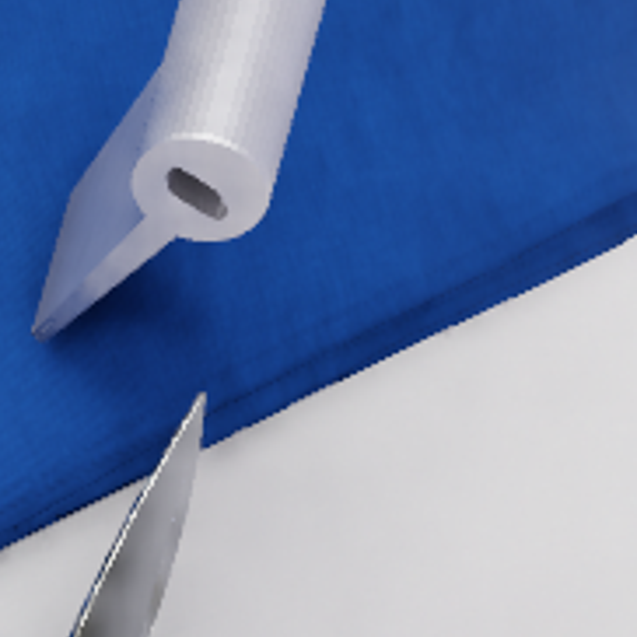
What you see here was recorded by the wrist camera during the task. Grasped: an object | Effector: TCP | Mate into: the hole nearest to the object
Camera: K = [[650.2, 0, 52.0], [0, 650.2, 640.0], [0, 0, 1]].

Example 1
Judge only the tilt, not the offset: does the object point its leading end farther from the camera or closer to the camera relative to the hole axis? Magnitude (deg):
4 degrees closer

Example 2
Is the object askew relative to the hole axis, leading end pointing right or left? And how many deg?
5 degrees right

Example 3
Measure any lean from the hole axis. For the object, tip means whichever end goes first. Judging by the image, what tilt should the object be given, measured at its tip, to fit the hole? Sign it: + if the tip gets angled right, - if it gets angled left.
-5°

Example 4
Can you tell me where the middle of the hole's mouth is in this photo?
(197, 194)

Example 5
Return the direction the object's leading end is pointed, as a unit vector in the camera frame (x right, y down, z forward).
[0.35, -0.93, -0.07]

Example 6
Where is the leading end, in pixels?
(203, 393)

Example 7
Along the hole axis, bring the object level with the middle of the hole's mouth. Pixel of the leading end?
(253, 217)

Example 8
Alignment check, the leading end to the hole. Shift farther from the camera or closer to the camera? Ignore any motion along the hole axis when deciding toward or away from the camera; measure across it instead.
Closer
